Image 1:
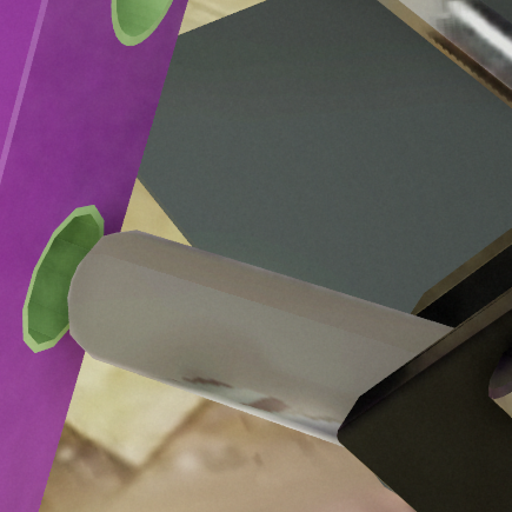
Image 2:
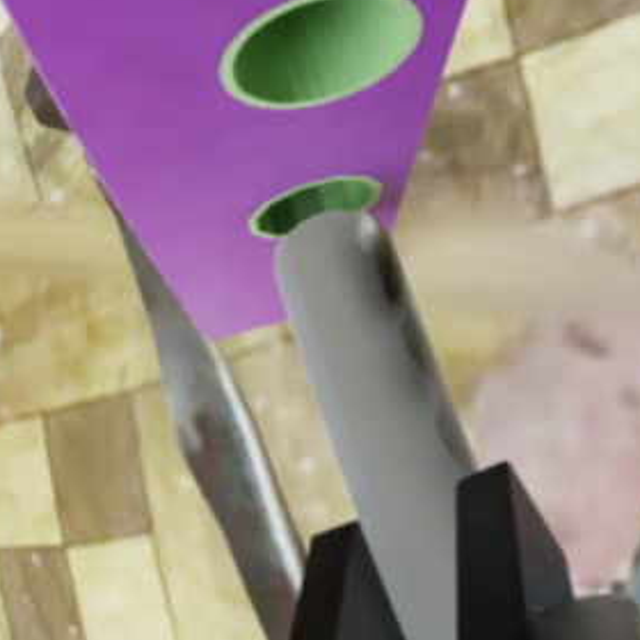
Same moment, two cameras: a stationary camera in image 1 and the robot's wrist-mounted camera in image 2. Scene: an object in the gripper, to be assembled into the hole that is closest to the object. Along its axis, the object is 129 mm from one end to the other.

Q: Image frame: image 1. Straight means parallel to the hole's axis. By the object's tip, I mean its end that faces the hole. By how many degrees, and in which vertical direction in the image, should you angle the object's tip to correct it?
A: 3° up
